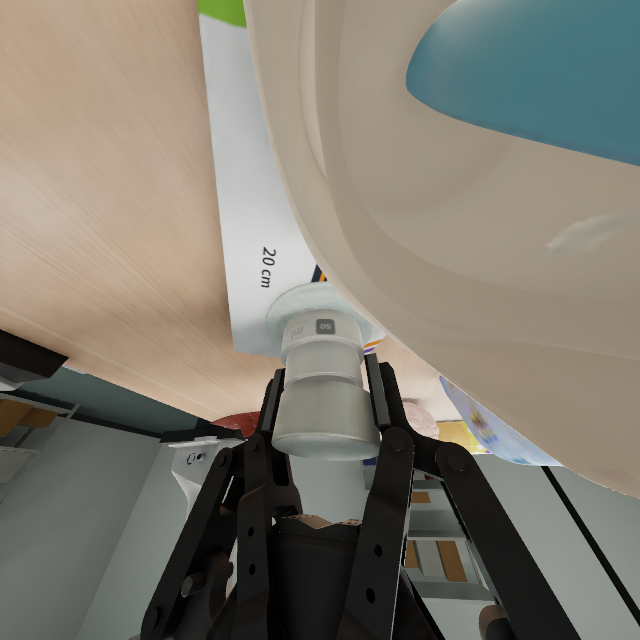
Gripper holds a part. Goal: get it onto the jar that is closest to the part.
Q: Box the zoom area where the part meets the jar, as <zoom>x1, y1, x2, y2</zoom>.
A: <zoom>240, 320, 410, 490</zoom>
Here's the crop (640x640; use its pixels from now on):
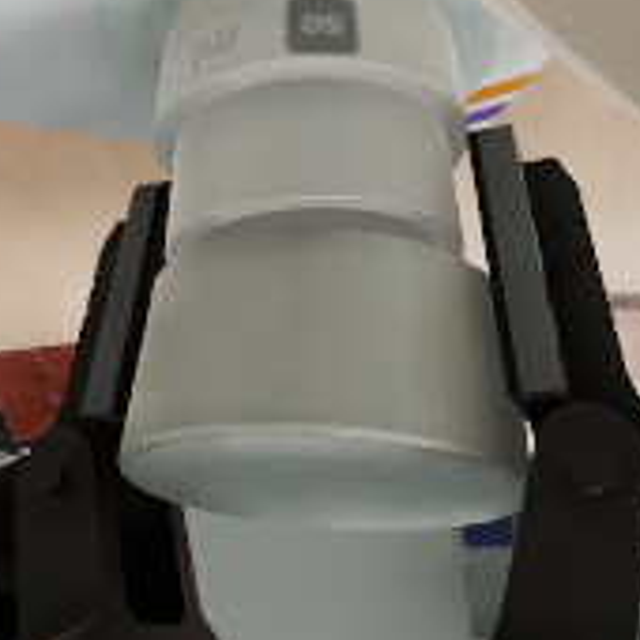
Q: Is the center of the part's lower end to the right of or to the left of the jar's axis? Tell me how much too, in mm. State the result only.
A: right, 2 mm
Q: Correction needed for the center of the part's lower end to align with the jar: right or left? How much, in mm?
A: left, 2 mm
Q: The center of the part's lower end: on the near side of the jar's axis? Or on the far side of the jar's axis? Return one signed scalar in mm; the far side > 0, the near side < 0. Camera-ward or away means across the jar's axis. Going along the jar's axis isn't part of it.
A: 8
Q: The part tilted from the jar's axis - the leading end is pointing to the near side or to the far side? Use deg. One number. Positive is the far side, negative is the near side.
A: 4
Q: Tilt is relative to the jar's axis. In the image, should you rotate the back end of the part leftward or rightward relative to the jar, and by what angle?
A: Rightward, 5°
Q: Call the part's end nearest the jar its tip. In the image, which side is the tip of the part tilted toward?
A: Right
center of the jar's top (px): [315, 264]
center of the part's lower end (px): [328, 311]
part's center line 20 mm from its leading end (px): [323, 464]
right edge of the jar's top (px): [466, 260]
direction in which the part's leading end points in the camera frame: [0.06, -0.71, 0.71]
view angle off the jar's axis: 69 deg
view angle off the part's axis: 68 deg
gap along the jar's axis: 4 mm
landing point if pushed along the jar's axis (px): [327, 284]
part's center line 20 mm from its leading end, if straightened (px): [335, 466]
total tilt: 6 deg
